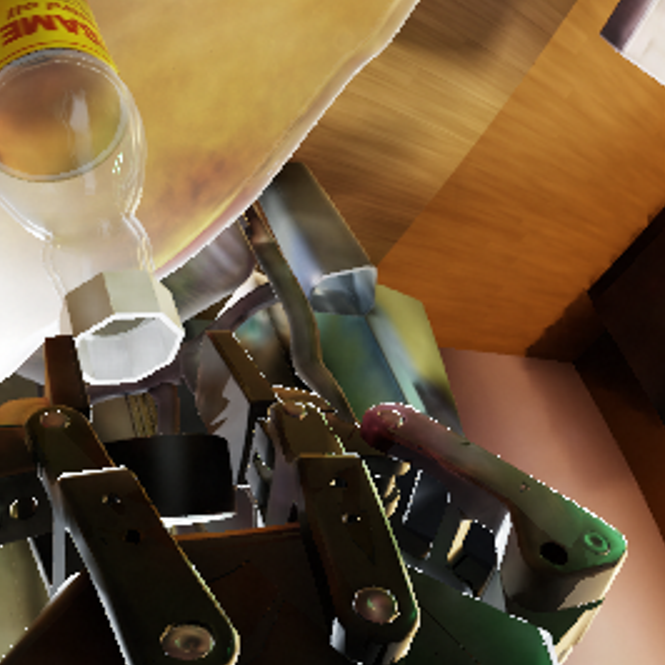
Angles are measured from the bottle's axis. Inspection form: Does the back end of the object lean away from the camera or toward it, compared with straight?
The back end leans 17° away from the camera.

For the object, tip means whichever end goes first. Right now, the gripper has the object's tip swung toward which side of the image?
Right

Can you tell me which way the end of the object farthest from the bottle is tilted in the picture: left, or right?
Left
